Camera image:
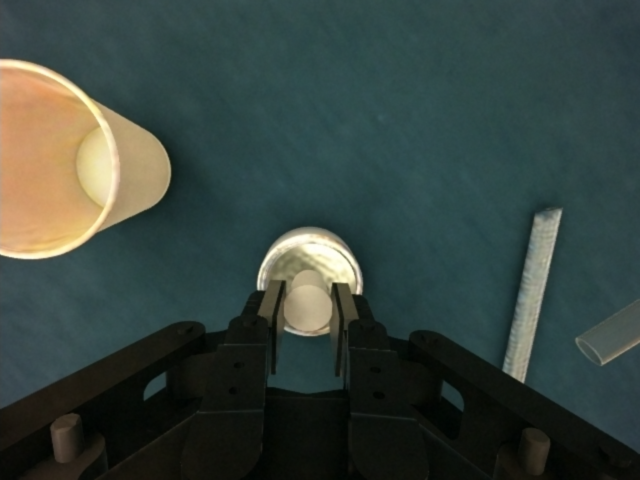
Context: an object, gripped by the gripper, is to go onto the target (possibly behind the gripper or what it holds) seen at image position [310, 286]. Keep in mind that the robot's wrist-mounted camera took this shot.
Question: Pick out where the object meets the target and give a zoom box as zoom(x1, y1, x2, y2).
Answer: zoom(160, 160, 400, 400)
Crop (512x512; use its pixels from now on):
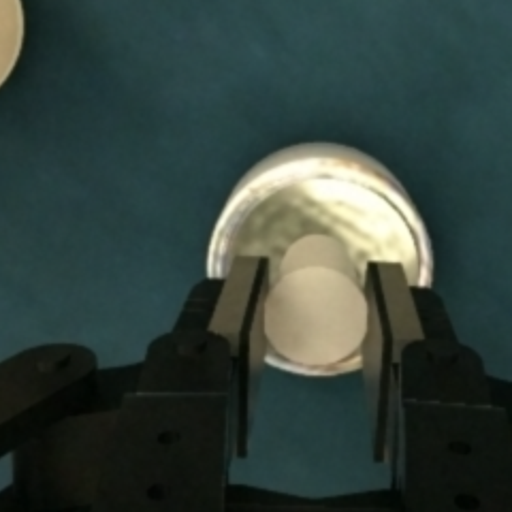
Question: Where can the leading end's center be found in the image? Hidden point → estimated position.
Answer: (317, 265)
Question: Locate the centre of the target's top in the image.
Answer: (320, 269)
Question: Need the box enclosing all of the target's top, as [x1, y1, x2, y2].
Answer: [219, 170, 421, 364]
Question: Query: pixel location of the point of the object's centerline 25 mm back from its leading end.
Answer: (315, 316)
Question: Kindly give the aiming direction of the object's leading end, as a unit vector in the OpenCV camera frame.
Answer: [-0.02, -0.28, 0.96]
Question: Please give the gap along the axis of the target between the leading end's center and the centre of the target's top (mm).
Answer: 32.0 mm
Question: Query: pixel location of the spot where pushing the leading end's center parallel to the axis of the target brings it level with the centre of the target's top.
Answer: (315, 230)
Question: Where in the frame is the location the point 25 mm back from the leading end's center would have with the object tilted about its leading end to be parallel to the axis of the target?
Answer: (318, 301)
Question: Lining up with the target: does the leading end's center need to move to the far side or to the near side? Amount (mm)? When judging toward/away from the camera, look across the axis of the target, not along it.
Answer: far side, 10.7 mm
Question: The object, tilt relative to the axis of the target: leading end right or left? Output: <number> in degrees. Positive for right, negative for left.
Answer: 1
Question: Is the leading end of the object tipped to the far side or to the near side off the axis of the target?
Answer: near side
